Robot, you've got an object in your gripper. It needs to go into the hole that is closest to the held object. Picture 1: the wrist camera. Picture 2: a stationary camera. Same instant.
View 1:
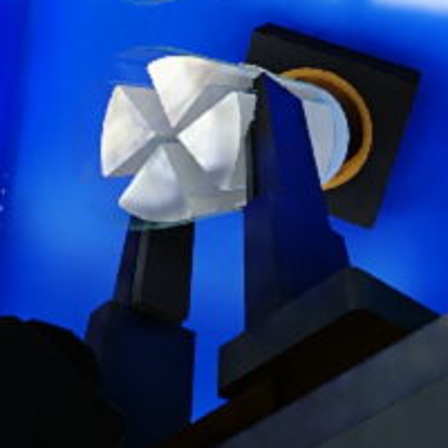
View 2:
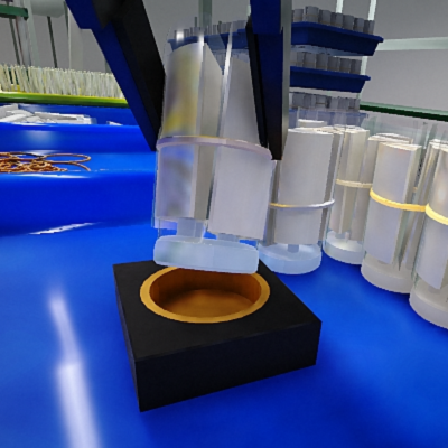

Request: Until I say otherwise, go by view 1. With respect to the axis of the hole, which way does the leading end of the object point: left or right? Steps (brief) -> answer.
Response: Leading end at [303, 136]
50 mm back along its center line: [212, 135]
If it were straight, that would be at [257, 198]
The difference has a component of 49.3 px left
At about 3.57 px/mm, that's 49.3 / 3.57 = 13.8 mm
Its tail end leans asin(13.8 / 50) = 16° that way, so its leading end points right
=> Right
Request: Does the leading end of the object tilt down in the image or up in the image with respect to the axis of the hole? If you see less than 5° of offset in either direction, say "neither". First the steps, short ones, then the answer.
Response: Leading end at [303, 136]
50 mm back along its center line: [212, 135]
If it were straight, that would be at [257, 198]
The difference has a component of 53.7 px up in the image
At about 3.57 px/mm, that's 53.7 / 3.57 = 15.0 mm
Its tail end leans asin(15.0 / 50) = 17° that way, so its leading end points down in the image
=> Down
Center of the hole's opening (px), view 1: [309, 130]
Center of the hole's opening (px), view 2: [206, 287]
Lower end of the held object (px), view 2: [206, 268]
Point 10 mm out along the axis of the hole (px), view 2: [206, 263]
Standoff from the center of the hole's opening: 7.7 mm
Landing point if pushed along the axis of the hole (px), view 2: [206, 287]
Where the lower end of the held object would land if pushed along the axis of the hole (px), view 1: [308, 130]
